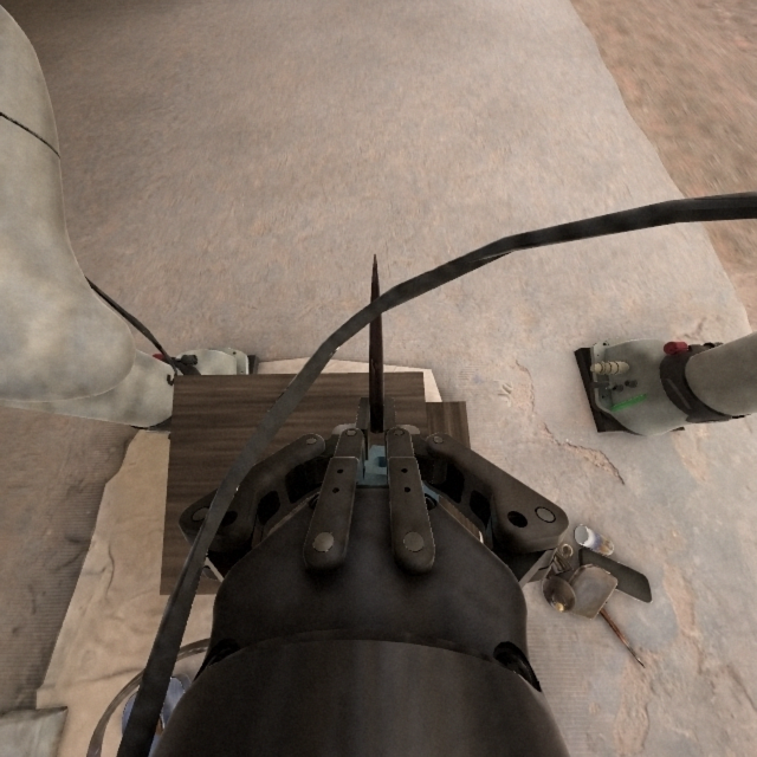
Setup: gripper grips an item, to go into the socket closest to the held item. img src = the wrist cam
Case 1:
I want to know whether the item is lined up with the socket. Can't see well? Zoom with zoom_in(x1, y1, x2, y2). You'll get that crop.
zoom_in(310, 340, 470, 500)
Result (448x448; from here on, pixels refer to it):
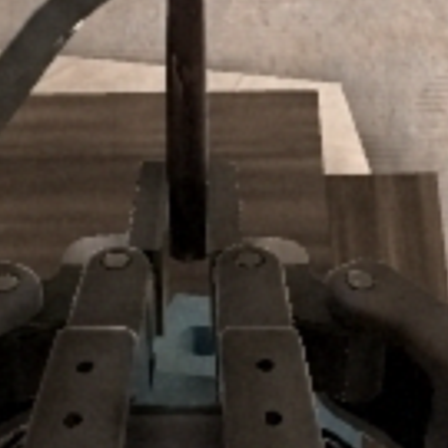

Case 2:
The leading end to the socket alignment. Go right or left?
right

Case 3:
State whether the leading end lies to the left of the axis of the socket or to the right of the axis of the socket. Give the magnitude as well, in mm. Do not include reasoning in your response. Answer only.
left, 4 mm

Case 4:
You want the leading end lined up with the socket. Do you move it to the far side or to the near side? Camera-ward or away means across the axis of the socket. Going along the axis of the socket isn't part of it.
far side

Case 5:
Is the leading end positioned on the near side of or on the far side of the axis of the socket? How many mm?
near side, 5 mm

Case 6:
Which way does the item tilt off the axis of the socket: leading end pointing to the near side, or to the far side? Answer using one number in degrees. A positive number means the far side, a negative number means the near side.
17

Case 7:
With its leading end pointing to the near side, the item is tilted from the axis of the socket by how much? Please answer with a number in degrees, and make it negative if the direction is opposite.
-17
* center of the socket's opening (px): (205, 339)
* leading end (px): (188, 249)
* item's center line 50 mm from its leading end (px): (186, 61)
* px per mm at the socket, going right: 3.9
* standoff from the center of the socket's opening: 27 mm
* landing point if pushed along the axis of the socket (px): (191, 350)
